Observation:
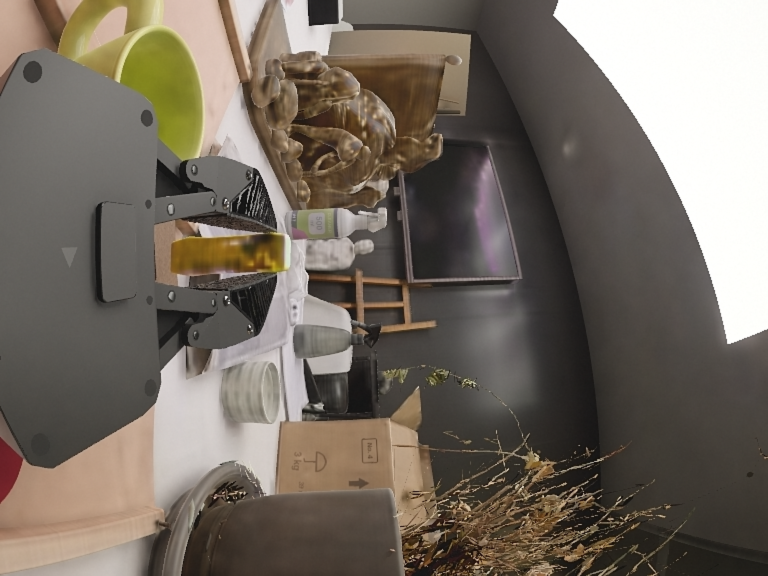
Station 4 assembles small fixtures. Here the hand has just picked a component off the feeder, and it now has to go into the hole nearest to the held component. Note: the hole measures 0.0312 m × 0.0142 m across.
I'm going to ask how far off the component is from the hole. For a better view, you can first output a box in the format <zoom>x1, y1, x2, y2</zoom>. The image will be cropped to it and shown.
<zoom>100, 160, 330, 390</zoom>
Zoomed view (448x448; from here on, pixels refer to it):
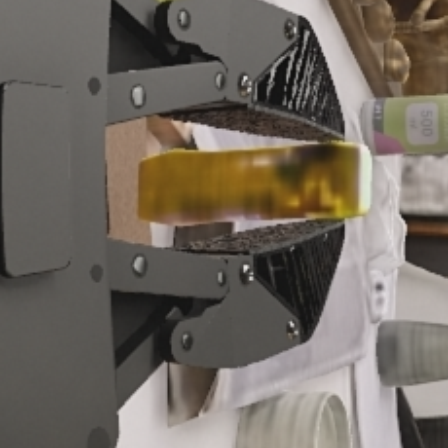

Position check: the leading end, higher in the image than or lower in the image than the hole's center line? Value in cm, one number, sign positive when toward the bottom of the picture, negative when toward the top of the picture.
-0.06

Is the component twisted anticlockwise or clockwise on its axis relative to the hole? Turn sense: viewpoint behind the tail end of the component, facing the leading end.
Clockwise

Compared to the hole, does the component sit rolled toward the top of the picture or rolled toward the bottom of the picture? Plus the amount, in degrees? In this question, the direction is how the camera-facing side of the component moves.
6.2° up

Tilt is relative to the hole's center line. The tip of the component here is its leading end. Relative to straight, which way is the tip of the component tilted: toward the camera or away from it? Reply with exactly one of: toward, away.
away

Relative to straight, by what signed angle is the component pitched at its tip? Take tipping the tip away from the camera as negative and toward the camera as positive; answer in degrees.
-10.9°

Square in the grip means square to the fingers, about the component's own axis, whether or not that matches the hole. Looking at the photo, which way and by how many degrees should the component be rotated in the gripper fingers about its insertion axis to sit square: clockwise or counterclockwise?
counterclockwise, 5.1°

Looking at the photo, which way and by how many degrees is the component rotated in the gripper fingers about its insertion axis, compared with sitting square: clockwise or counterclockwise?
clockwise, 5.1°

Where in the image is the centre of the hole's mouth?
(97,195)

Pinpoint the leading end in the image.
(143,190)

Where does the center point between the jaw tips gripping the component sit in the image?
(332,180)

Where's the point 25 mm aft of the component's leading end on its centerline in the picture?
(193,186)

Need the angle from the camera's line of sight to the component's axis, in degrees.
45.9

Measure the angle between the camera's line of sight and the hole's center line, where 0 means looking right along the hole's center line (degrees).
52.6

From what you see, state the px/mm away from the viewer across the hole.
1.5

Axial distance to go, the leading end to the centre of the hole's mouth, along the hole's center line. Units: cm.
2.13 cm

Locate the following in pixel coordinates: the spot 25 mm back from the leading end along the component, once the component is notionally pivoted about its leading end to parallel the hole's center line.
(200,185)

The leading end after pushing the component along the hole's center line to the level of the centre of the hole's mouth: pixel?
(99,194)
